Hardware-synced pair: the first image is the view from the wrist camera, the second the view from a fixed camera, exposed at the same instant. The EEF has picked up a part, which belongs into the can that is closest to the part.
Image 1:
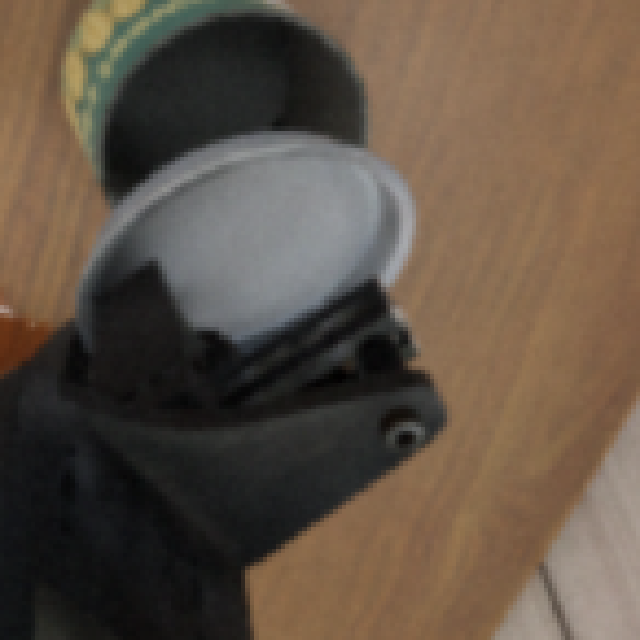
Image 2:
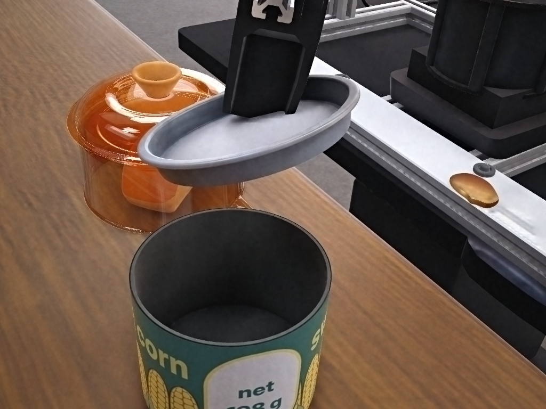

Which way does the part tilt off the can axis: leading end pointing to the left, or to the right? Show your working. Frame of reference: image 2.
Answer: Leading end at [254, 140]
10 mm back along its center line: [245, 109]
If it were straight, that would be at [255, 110]
The difference has a component of 10.2 px to the left
At about 3.44 px/mm, that's 10.2 / 3.44 = 3.0 mm
Its back end leans asin(3.0 / 10) = 17° that way, so its leading end points to the right
Final answer: right
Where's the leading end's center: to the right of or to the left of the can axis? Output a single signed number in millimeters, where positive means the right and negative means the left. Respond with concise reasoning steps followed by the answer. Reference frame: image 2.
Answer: Leading end at [254, 140], can at [231, 268]
Gap along the axis ≈ 40.8 mm
Pushed straight in, it lands at [250, 244]
Its miss has a component of 17.4 px to the right
Scale that way ≈ 3.02 px/mm
Offset = 17.4 / 3.02 = 5.8 mm
Final answer: 5.8
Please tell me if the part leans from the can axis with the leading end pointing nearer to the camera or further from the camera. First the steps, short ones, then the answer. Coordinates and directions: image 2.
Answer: If it were straight, the part would be seen about 59° from end-on
It's seen about 71° from end-on
Its back end leans 71 - 59 = 12° further from the camera, so its leading end points nearer to the camera
Final answer: nearer
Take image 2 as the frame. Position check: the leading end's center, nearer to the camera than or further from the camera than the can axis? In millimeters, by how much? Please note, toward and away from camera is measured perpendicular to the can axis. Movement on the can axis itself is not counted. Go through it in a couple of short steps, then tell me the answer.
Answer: Image 2: leading end at [254, 140], can at [231, 268]
Image 1: leading end at [237, 247], can at [238, 144]
Let g be the gap along the axis, d the offset away from image 2's camera, and s the offset to the right in image 2
s ≈ 5.8 mm
In image 2 it looks 38.1 mm out along the axis: 0.73 g + 0.68 d - 0.01 s = 38.1
In image 1 it looks -12.7 mm across the axis (right is positive): -1.0 d - 0.07 s = -12.7
Solving: g = 40.8 mm, d = 12.3 mm
Final answer: 12.3 mm further
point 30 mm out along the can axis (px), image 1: [283, 198]
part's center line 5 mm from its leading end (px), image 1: [246, 266]
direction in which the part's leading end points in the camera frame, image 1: [-0.28, -0.78, 0.55]
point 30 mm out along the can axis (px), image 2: [233, 193]
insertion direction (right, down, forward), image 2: [-0.05, 0.80, 0.60]
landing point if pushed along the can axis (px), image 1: [182, 165]
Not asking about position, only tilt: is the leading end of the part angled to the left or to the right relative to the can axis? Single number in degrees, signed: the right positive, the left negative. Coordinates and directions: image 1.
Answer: -3
